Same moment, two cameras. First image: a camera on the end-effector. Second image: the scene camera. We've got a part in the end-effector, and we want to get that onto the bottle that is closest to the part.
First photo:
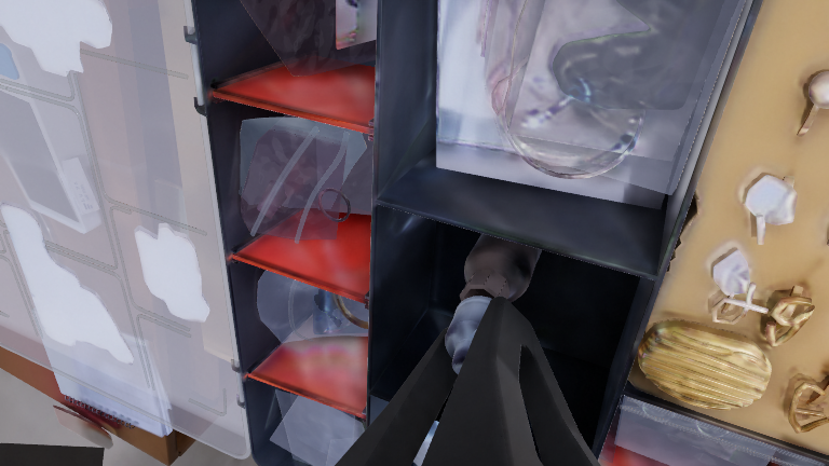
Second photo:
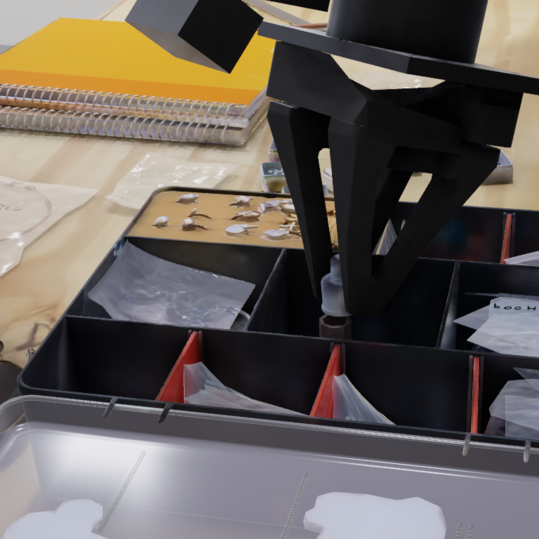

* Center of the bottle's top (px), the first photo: [480, 302]
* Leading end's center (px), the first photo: [484, 321]
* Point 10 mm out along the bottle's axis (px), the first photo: [468, 323]
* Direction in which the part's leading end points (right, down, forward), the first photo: [0.35, -0.41, 0.84]
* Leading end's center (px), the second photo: [343, 307]
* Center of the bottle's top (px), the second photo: [335, 320]
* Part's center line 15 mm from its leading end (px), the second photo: [340, 272]
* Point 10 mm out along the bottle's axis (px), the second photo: [335, 297]
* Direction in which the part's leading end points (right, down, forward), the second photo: [0.09, 0.92, 0.39]
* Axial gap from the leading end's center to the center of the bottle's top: 4 mm
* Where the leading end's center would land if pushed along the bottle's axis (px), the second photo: [343, 317]
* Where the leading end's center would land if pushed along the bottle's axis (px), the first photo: [489, 312]
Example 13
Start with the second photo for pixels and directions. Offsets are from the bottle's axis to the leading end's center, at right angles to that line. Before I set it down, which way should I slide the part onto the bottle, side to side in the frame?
Left
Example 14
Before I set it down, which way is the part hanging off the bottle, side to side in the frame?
Right
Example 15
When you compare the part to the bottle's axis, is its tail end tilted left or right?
Left
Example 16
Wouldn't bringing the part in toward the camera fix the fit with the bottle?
Yes
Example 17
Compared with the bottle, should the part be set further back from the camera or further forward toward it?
Further forward
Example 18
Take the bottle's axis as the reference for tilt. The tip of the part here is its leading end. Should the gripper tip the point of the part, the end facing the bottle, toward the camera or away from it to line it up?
Away from it
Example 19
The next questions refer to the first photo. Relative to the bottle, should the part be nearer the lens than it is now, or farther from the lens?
Nearer
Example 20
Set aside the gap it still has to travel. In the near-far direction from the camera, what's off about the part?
It's too far from the camera.
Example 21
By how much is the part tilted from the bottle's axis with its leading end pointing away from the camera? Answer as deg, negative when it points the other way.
5
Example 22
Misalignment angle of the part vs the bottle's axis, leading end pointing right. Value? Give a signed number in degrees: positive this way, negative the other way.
-2
